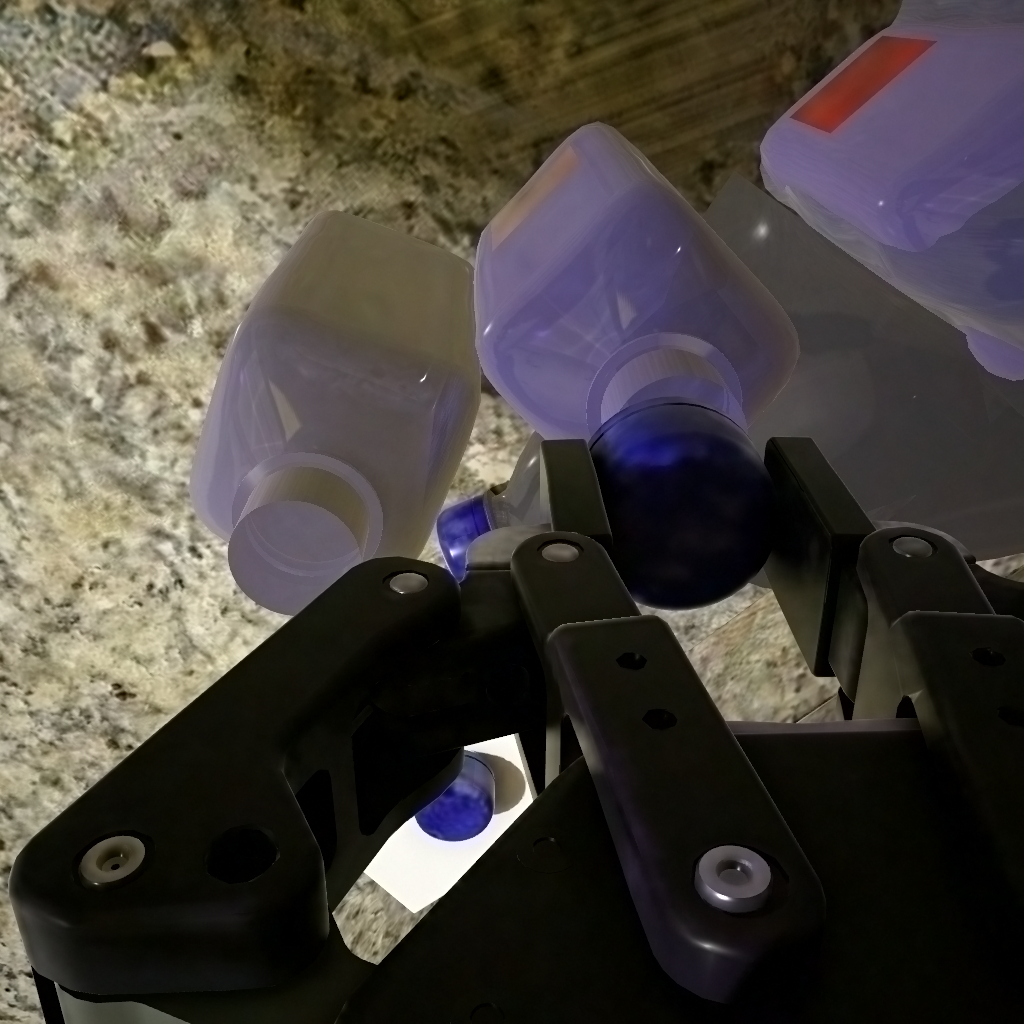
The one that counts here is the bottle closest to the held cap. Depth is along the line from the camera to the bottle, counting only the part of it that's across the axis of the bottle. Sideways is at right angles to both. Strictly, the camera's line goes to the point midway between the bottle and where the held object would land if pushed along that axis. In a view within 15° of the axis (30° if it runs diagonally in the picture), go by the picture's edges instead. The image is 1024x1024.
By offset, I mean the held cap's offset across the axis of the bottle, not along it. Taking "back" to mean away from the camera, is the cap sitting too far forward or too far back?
too far forward

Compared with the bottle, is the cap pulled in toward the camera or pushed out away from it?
Pulled in

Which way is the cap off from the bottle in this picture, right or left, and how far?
Left, 4.7 mm

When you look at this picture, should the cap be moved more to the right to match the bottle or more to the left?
right
